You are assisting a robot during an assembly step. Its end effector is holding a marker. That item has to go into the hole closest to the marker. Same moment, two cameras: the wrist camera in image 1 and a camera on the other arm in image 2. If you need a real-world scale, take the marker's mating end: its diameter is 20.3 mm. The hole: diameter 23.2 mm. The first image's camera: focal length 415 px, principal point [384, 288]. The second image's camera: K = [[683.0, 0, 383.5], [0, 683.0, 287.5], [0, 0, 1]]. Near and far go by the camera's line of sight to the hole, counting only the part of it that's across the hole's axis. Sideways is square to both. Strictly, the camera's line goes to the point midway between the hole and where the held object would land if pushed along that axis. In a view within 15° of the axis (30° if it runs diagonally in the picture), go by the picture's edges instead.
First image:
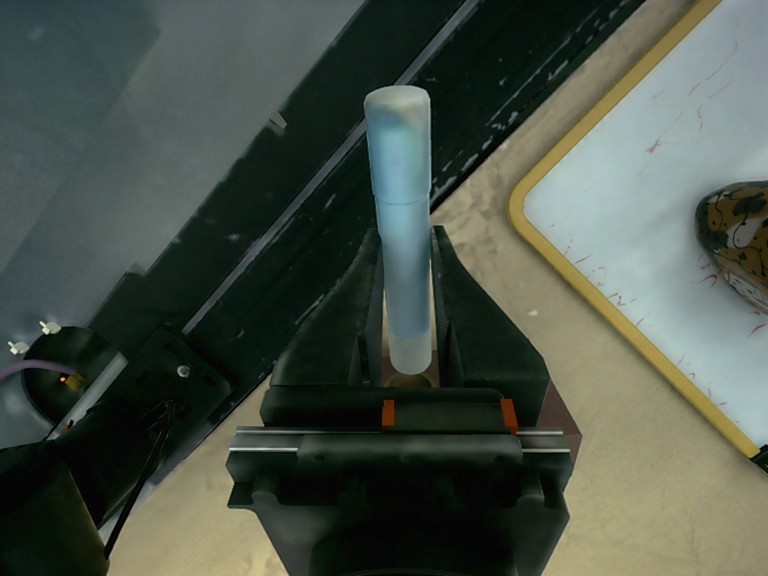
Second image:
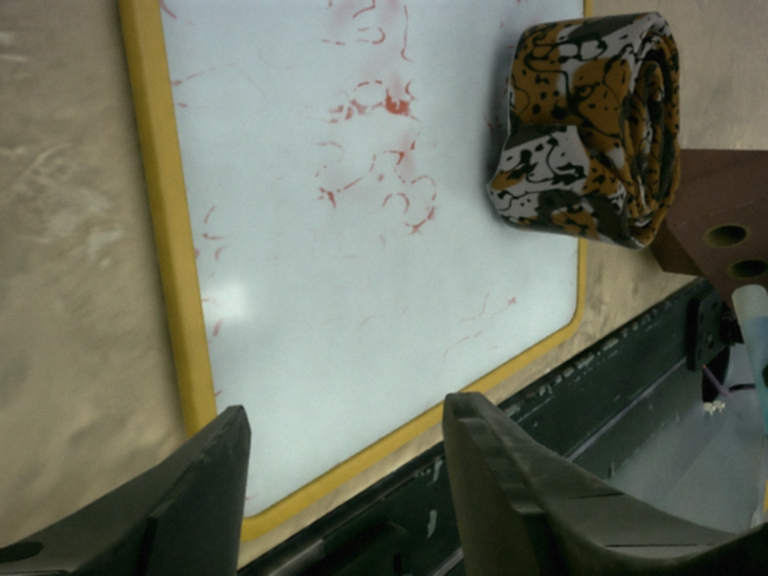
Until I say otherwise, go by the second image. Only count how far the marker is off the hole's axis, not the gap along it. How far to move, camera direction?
1.8 mm away from the camera.
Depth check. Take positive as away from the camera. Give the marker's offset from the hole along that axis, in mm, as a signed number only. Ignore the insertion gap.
-1.8
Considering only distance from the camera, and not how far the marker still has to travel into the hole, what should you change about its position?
Move it farther from the camera
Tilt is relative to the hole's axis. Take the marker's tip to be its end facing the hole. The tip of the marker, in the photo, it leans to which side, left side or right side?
left
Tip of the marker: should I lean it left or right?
Right.
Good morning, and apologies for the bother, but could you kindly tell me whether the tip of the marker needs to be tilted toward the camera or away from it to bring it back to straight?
Toward
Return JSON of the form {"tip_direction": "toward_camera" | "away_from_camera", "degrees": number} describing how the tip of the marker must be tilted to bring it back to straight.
{"tip_direction": "toward_camera", "degrees": 2}
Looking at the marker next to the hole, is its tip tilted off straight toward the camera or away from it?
Its tip is tilted off away from the camera.
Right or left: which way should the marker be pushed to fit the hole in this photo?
It should be pushed to the right.
